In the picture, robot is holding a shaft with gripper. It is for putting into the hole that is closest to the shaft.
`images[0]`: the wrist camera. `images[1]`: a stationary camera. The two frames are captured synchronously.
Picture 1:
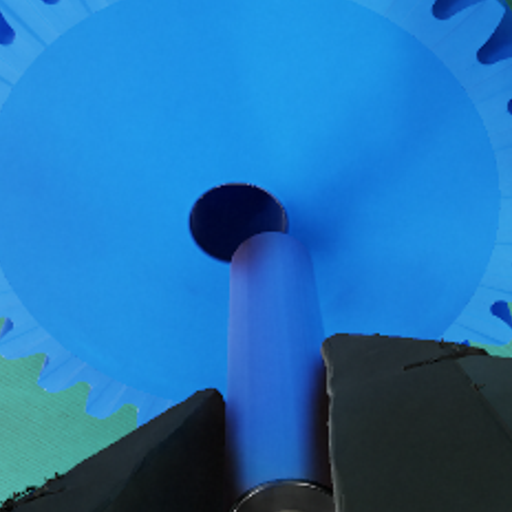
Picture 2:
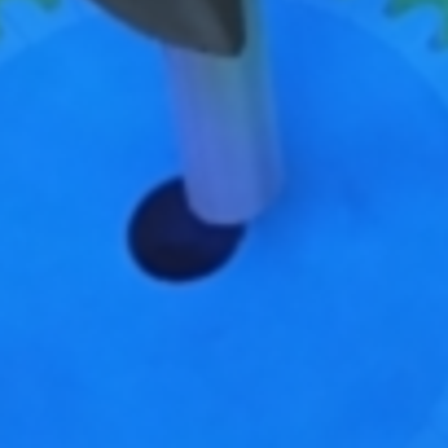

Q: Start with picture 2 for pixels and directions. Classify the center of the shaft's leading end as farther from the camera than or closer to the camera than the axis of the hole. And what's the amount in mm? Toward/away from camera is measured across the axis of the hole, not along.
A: farther, 0.6 mm
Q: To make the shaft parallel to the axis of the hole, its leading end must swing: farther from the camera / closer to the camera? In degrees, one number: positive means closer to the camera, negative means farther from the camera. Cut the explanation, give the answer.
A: -10
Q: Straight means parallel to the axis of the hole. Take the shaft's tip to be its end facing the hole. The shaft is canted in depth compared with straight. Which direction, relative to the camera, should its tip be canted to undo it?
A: Away from the camera
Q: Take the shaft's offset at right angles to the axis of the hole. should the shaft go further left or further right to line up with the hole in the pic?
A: further left
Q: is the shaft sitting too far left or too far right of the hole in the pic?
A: too far right
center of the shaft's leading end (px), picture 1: [271, 268]
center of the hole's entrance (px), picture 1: [238, 225]
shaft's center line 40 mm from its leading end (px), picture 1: [283, 442]
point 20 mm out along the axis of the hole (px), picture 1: [232, 312]
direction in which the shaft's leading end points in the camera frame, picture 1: [0.01, -0.32, 0.95]
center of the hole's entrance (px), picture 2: [187, 225]
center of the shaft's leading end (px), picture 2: [236, 186]
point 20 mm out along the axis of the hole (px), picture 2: [182, 127]
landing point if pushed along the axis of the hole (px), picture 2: [236, 214]
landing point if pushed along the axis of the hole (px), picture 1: [271, 244]
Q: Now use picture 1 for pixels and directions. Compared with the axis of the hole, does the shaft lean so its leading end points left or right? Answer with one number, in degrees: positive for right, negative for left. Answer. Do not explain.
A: -2
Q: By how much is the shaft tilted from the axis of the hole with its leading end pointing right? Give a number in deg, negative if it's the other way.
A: -2
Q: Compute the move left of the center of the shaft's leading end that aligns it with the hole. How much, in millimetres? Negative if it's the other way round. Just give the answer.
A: 5.2
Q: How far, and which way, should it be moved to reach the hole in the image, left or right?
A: 5.2 mm left
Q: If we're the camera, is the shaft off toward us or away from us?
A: away from us
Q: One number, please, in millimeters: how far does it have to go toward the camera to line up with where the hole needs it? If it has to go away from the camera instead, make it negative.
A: +3.4 mm
